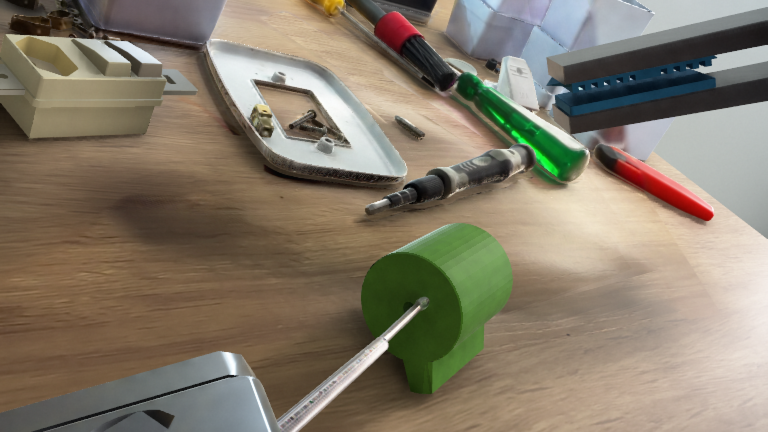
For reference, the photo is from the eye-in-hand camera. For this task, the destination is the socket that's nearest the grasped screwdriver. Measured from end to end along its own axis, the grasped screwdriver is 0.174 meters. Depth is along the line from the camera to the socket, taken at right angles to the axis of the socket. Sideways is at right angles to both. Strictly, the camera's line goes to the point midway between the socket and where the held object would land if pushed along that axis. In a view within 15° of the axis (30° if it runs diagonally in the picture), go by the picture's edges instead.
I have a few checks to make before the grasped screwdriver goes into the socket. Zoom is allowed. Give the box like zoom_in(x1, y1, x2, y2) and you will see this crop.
zoom_in(380, 240, 490, 350)
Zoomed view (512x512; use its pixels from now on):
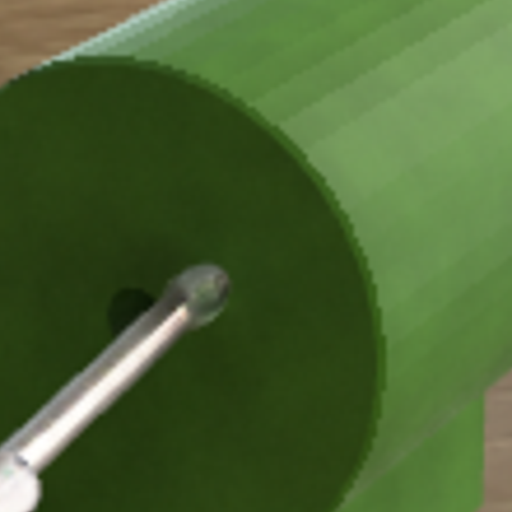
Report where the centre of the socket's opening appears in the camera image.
(135, 320)
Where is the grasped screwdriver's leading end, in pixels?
(211, 282)
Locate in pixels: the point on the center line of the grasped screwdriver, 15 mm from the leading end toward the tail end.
(122, 362)
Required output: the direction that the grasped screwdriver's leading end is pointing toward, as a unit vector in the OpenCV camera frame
[0.46, -0.28, 0.84]
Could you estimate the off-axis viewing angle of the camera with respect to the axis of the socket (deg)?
35
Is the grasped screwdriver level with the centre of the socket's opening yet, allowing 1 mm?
Yes
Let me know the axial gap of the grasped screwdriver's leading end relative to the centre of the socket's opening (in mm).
0
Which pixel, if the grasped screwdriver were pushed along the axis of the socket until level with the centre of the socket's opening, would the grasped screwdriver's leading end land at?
(212, 282)
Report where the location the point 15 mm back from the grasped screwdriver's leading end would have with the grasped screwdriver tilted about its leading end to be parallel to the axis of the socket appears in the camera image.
(111, 348)
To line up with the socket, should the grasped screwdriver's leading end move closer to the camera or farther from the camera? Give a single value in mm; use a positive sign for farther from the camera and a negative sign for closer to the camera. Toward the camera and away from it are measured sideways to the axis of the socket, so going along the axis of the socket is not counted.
8
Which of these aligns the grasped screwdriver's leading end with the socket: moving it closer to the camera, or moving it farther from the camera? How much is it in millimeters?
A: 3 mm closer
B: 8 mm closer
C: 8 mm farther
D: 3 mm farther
C
